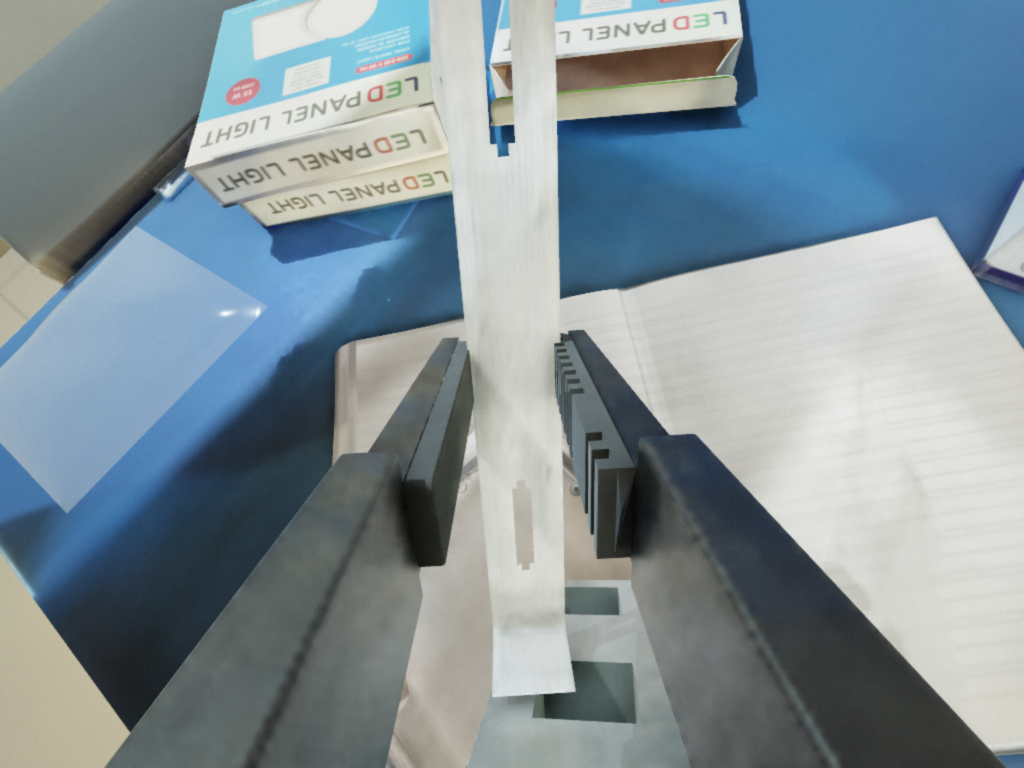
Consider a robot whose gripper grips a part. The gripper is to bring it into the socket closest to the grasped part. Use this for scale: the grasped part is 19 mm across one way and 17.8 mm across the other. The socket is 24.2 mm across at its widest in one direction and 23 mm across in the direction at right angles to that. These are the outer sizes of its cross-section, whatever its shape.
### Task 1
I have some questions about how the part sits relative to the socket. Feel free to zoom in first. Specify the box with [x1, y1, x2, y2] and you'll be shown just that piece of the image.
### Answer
[320, 308, 780, 768]
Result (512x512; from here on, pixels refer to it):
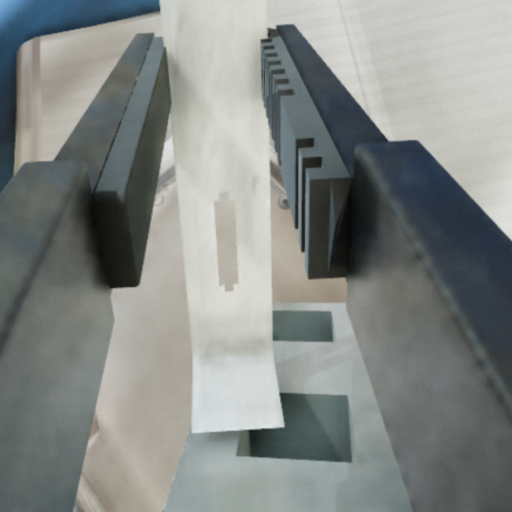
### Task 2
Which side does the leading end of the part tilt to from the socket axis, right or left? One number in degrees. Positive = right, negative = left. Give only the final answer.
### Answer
-1
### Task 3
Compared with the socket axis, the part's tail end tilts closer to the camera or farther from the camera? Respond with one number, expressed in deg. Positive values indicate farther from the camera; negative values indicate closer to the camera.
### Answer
-24
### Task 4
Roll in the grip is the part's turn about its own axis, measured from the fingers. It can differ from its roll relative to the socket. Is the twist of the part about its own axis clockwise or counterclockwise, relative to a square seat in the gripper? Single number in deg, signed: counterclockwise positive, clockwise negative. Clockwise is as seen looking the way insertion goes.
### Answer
1
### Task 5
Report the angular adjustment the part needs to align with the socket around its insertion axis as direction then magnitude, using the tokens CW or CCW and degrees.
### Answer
CW 9
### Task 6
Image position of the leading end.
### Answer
(235, 389)
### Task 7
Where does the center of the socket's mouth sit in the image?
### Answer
(296, 422)
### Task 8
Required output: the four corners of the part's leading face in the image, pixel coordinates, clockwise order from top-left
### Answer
(193, 357), (272, 352), (284, 427), (191, 433)
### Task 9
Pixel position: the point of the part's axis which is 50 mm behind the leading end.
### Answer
(224, 196)
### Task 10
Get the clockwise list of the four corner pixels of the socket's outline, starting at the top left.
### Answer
(246, 391), (347, 395), (360, 463), (235, 456)
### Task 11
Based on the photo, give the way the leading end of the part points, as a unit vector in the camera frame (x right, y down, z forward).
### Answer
[0.05, 0.94, 0.35]
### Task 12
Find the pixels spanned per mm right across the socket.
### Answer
4.6
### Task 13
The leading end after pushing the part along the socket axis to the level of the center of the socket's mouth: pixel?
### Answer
(237, 424)
